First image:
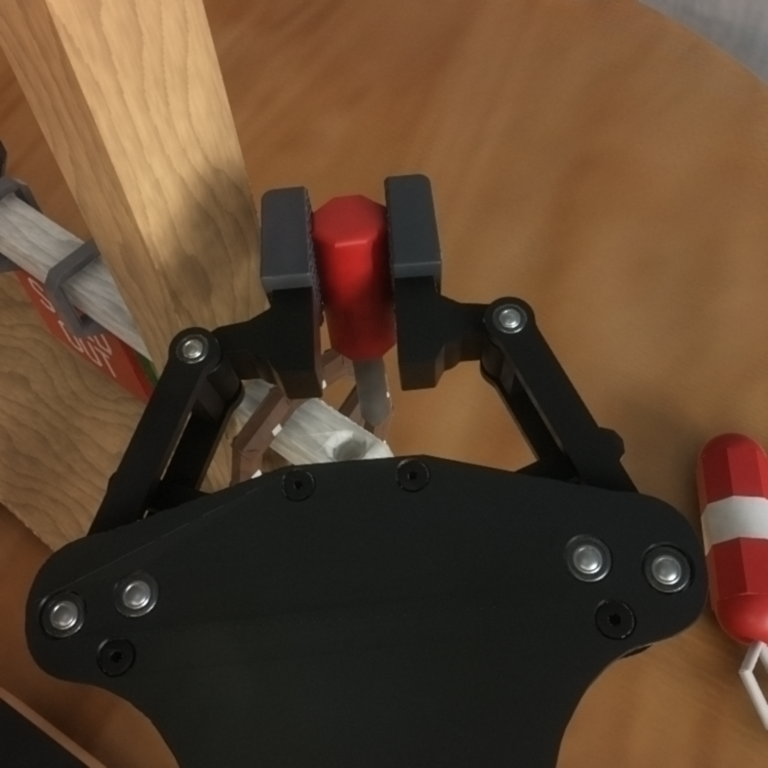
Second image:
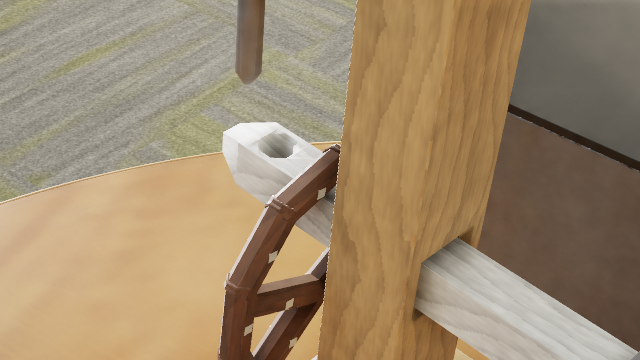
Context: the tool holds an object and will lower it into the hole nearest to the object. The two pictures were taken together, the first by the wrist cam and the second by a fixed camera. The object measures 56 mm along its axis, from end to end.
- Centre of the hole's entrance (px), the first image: [346, 447]
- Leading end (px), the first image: [376, 422]
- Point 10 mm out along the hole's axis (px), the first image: [341, 423]
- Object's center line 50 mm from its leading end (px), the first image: [352, 244]
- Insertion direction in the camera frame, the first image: [0.07, 0.58, 0.81]
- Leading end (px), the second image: [247, 82]
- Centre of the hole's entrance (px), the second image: [278, 145]
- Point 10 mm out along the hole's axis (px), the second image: [280, 111]
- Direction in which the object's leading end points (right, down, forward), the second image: [-0.08, 0.73, 0.68]
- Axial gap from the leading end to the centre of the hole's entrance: 15.0 mm
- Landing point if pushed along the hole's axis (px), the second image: [245, 134]
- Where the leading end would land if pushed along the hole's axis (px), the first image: [381, 457]
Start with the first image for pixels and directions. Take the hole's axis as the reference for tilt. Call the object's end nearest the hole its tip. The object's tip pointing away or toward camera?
toward
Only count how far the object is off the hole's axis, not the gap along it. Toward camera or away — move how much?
4.5 mm away from the camera.
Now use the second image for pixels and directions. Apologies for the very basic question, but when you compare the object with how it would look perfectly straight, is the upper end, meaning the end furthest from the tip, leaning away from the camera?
No
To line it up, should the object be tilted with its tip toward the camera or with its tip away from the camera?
Tilt it 4° with its tip toward the camera.
